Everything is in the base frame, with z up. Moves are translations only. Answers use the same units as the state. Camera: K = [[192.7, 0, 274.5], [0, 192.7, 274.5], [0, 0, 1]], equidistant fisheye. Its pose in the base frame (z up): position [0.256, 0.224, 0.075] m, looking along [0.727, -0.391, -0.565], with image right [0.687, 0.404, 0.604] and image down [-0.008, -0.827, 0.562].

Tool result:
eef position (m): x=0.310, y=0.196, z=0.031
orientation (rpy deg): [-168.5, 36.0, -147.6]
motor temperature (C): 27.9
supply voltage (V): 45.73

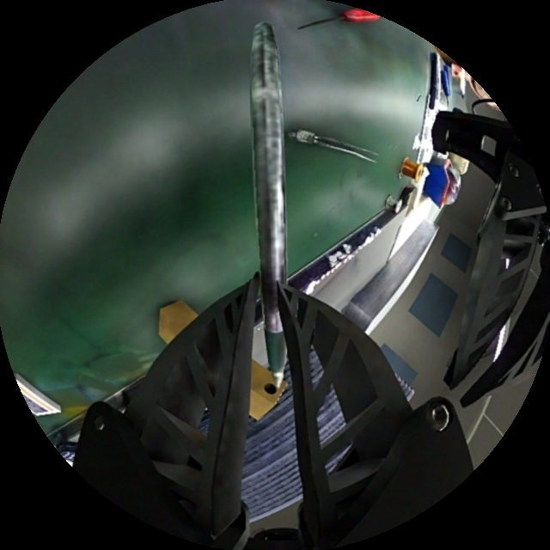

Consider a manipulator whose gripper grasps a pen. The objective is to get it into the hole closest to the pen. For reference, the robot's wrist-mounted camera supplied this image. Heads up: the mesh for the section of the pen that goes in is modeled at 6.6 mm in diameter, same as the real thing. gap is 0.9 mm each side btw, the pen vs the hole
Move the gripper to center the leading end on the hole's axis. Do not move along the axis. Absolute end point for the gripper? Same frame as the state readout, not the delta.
x=0.307, y=0.196, z=0.028
